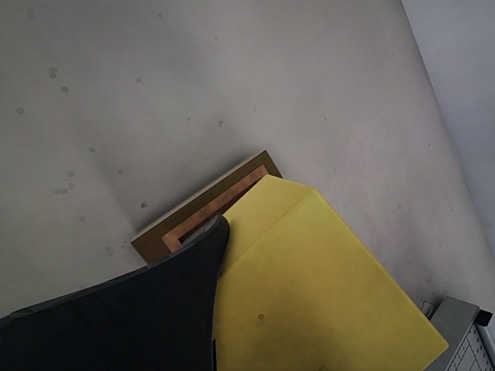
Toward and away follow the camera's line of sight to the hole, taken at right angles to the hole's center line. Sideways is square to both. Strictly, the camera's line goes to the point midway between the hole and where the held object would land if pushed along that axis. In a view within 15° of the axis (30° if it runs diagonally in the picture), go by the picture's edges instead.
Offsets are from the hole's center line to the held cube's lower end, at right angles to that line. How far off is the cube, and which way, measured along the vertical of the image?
0.9 mm toward the bottom
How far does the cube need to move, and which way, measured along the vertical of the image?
0.9 mm toward the top
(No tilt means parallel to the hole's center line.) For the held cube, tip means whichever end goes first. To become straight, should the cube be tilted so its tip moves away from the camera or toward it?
It should be tilted so its tip moves toward the camera.
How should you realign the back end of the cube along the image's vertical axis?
Tilt it up
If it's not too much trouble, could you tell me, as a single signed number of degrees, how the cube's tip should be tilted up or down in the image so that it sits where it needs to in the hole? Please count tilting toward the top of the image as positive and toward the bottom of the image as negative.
-17.0°
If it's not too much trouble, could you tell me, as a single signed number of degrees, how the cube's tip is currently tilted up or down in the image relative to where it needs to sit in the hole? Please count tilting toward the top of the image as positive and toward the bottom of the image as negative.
+17.0°
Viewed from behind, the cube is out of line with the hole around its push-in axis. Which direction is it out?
Counterclockwise
